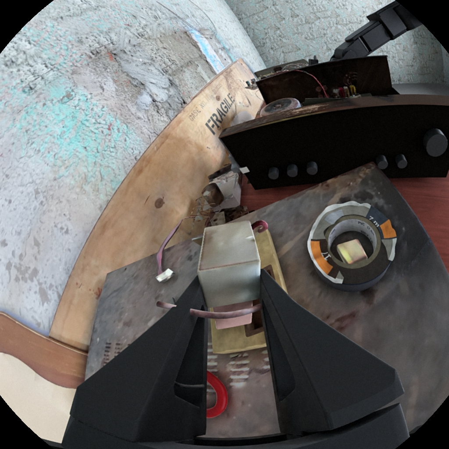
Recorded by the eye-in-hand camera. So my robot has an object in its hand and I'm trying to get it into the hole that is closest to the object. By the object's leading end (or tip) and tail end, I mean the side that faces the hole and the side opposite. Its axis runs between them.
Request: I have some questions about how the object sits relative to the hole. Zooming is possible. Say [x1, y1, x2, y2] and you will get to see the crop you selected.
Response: [100, 170, 300, 370]
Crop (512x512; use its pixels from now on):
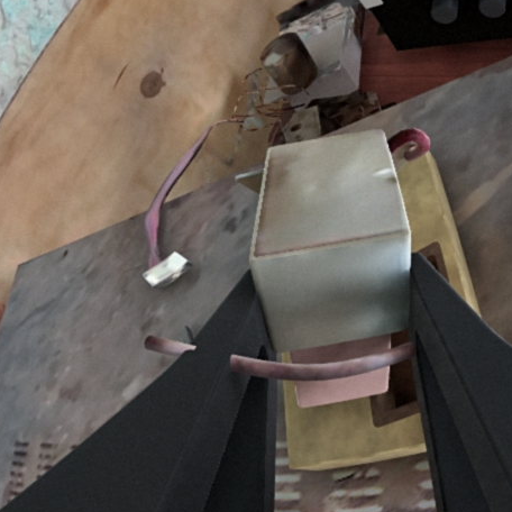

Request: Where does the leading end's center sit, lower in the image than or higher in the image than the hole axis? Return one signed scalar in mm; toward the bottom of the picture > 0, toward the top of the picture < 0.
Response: 3.0

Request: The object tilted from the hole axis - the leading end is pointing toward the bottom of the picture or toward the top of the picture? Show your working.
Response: Leading end at (341, 343)
30 mm back along its center line: (329, 258)
If it were straight, that would be at (274, 308)
The difference has a component of 46.9 px toward the top of the picture
At about 4.28 px/mm, that's 46.9 / 4.28 = 11.0 mm
Its tail end leans asin(11.0 / 30) = 22° that way, so its leading end points toward the bottom of the picture
Answer: down

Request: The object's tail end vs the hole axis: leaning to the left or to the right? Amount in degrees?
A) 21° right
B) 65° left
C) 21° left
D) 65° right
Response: A
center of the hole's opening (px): (409, 332)
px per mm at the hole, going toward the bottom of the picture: 3.6
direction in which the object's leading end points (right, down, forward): [0.12, 0.88, 0.47]
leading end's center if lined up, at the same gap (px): (395, 322)
